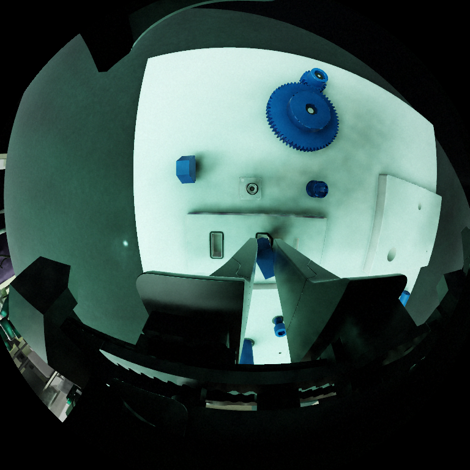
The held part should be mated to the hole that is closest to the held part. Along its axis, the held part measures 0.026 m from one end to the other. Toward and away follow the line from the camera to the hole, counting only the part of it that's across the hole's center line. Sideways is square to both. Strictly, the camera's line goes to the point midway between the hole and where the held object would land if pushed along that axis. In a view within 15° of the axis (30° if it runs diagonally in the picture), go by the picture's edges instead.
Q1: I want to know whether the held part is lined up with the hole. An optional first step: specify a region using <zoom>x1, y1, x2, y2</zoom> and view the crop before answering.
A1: <zoom>210, 190, 310, 290</zoom>
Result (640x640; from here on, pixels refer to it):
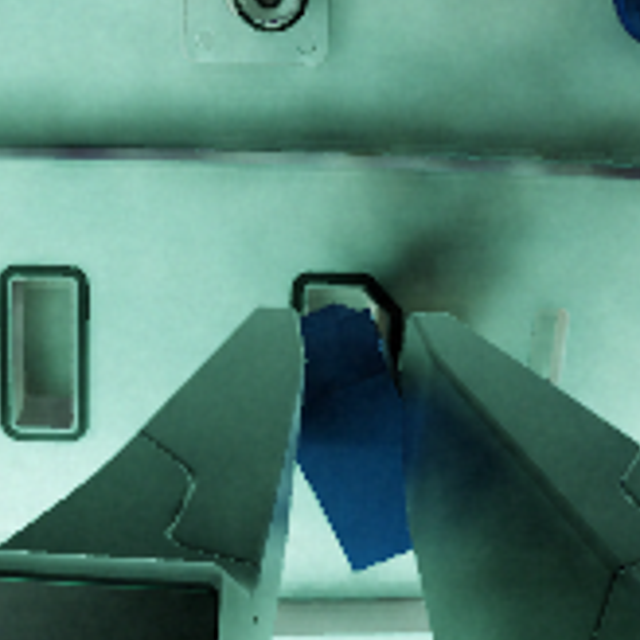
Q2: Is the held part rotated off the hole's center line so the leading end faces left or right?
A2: right
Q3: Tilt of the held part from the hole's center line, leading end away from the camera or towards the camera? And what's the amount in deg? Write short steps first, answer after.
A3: Leading end at [347, 364]
20 mm back along its center line: [364, 446]
If it were straight, that would be at [377, 430]
The difference has a component of 10.1 px away from the camera
At about 8.43 px/mm, that's 10.1 / 8.43 = 1.2 mm
Its back end leans asin(1.2 / 20) = 3° that way, so its leading end points towards the camera
So: towards, 3 degrees
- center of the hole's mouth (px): [343, 360]
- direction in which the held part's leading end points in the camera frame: [0.06, -0.37, 0.93]
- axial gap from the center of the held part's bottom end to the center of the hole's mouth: 2.9 mm
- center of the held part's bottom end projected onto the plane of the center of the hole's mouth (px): [343, 356]
